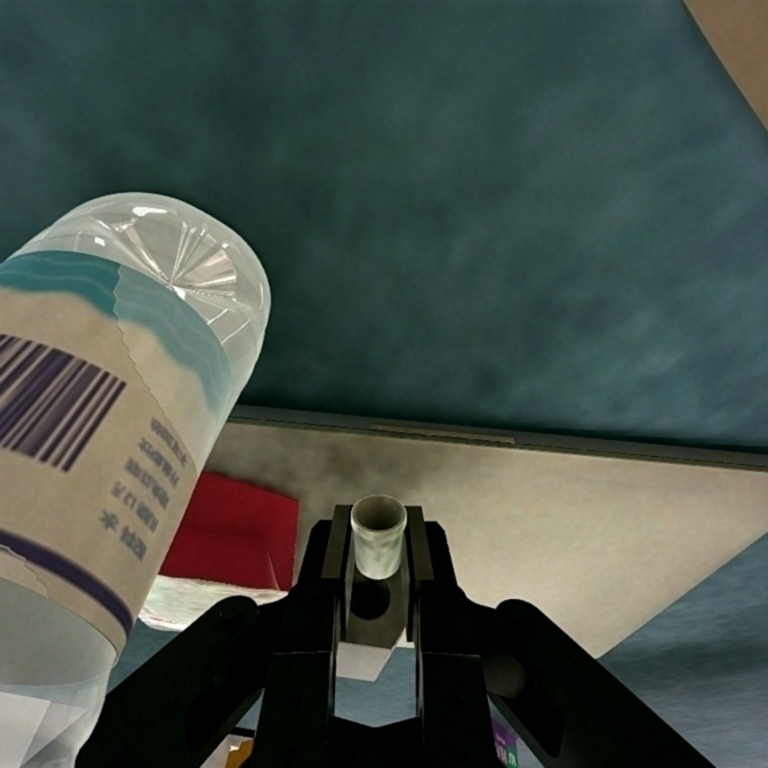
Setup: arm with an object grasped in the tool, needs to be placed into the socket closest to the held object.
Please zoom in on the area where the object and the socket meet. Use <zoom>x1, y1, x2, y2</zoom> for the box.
<zoom>290, 480, 460, 650</zoom>
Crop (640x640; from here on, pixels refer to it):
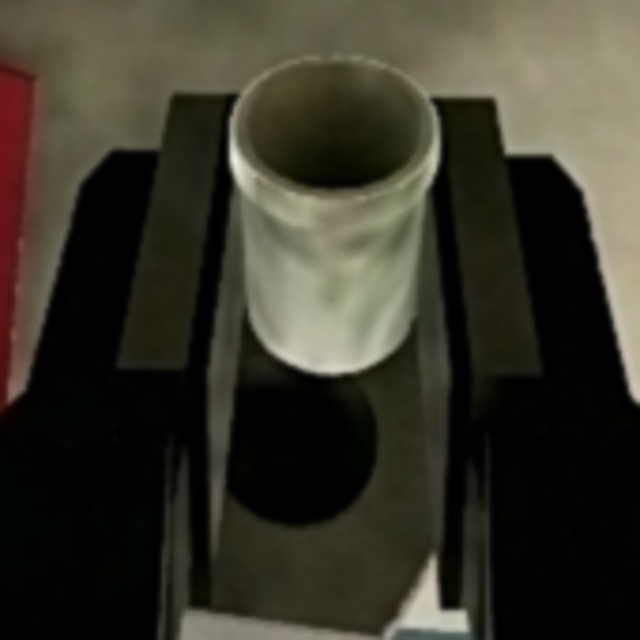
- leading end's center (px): (331, 314)
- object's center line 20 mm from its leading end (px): (334, 140)
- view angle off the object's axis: 41°
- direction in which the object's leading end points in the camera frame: [-0.02, 0.89, 0.45]
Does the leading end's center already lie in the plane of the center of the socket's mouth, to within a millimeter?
no
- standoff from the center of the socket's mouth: 25.2 mm
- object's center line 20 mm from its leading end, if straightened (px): (372, 198)
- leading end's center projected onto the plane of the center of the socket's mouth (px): (289, 433)
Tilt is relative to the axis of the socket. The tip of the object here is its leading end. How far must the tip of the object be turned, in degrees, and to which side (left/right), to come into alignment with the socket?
13 degrees, left
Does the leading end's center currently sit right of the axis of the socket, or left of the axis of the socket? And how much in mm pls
left, 0.4 mm
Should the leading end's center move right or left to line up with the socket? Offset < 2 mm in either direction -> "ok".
ok
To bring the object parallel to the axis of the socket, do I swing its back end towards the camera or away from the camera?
towards
